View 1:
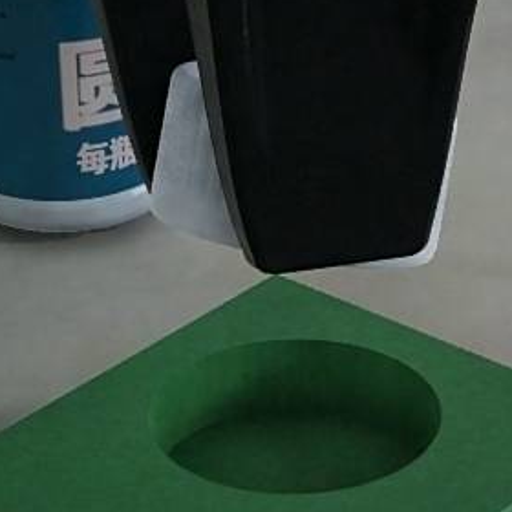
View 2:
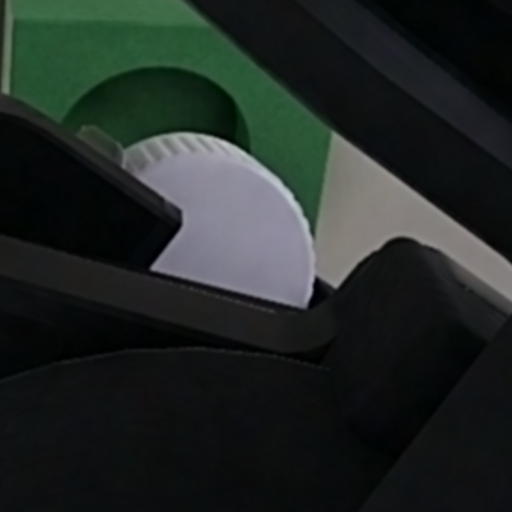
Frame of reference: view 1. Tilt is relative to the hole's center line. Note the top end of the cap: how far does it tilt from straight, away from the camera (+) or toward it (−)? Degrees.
17°

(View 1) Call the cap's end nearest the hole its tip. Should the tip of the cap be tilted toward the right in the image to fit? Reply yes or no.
yes
